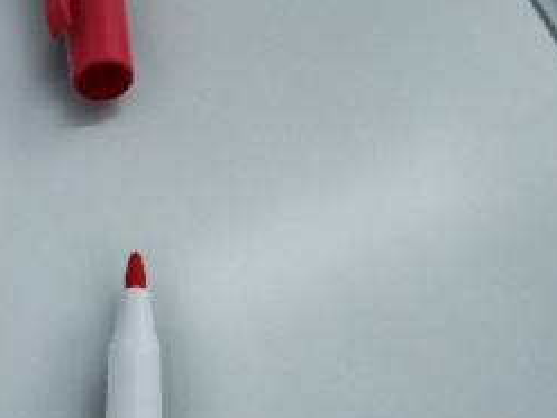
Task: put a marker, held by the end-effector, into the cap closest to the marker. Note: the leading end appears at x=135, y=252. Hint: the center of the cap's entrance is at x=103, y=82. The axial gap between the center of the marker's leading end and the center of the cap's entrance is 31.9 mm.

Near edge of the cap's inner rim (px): x=100, y=62
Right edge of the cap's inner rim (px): x=130, y=77
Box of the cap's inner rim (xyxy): [76, 62, 130, 99]
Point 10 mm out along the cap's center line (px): x=110, y=136
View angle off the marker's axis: 66°
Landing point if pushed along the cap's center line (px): x=111, y=69
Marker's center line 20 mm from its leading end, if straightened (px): x=151, y=375
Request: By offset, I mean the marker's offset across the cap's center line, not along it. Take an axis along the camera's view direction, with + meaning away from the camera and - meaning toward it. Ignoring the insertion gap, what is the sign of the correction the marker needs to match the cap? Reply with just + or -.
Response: +
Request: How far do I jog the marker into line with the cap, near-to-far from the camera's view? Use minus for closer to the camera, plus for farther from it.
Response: +3 mm
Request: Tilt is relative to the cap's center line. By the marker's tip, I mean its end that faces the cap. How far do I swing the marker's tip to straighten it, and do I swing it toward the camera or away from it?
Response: 4°, toward the camera
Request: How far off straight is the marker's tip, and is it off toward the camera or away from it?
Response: 4°, away from the camera
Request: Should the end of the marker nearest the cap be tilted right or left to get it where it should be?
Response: left
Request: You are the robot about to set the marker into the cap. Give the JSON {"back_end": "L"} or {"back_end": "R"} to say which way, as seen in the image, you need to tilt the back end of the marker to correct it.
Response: {"back_end": "R"}
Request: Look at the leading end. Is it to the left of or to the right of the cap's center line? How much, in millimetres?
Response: Right, 2 mm
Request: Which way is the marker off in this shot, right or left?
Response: It's off to the right.
